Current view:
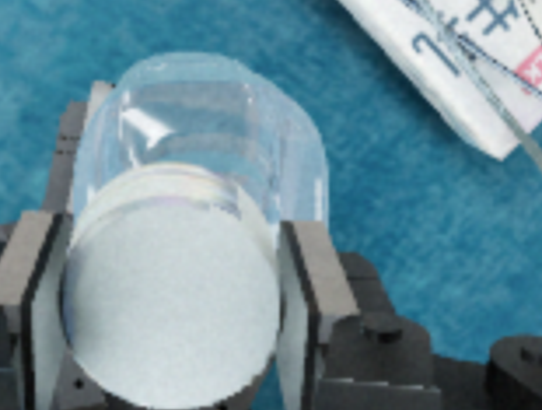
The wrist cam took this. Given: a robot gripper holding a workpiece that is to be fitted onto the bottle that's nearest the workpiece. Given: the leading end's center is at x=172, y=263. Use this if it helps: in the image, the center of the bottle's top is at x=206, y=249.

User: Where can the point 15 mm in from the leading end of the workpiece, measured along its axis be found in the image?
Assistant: x=172, y=303
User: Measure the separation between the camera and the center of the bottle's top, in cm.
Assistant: 16.4 cm
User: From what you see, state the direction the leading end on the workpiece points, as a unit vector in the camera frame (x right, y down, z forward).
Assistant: [-0.06, -0.30, 0.95]
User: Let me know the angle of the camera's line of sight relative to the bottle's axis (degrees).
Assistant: 15°
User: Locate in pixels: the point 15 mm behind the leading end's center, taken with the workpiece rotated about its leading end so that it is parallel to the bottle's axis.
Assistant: x=172, y=290
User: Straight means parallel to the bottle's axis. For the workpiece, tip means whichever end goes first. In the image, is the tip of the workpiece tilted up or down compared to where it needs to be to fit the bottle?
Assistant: up
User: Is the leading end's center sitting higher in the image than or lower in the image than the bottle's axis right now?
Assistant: lower
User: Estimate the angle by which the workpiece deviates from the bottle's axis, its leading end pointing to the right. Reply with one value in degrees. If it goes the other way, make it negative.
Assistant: 0
